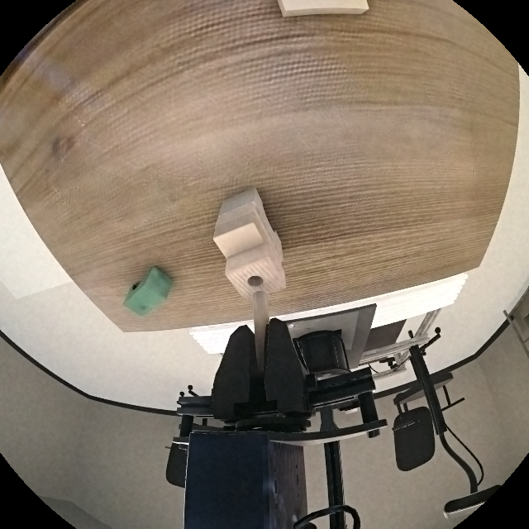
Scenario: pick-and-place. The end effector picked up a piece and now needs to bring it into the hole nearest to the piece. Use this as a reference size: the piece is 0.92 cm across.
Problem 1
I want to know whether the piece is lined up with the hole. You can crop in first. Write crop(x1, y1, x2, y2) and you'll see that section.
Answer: crop(210, 260, 310, 360)
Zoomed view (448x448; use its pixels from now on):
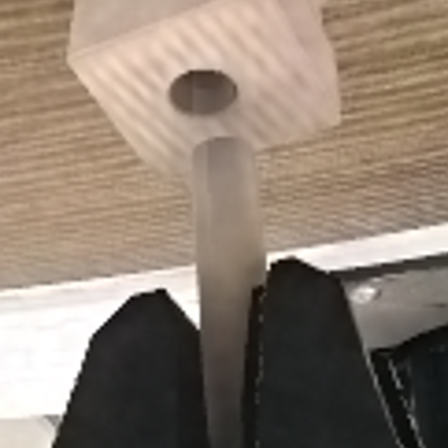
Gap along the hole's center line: 6.2 mm
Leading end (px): (222,154)
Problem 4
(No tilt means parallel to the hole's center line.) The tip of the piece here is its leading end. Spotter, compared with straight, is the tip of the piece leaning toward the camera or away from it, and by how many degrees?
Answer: Toward the camera, 7°
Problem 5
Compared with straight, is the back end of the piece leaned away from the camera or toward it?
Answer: Away from the camera
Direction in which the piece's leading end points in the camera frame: [-0.08, -0.74, 0.67]
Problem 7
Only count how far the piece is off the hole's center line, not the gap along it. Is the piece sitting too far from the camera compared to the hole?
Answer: Yes
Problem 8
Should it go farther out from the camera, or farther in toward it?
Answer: Farther in toward the camera, 5.5 mm.
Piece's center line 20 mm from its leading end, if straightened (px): (224,271)
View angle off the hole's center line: 45°
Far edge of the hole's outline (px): (203,119)
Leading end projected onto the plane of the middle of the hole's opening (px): (222,122)
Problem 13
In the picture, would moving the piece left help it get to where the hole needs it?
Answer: Yes
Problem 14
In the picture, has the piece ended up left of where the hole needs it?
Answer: No
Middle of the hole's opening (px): (203,96)
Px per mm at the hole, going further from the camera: 5.0
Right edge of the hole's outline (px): (237,95)
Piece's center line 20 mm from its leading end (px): (232,280)
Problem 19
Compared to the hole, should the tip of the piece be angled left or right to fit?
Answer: Right.
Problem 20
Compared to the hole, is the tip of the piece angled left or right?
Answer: Left.
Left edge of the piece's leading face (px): (189,155)
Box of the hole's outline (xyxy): [169, 71, 237, 119]
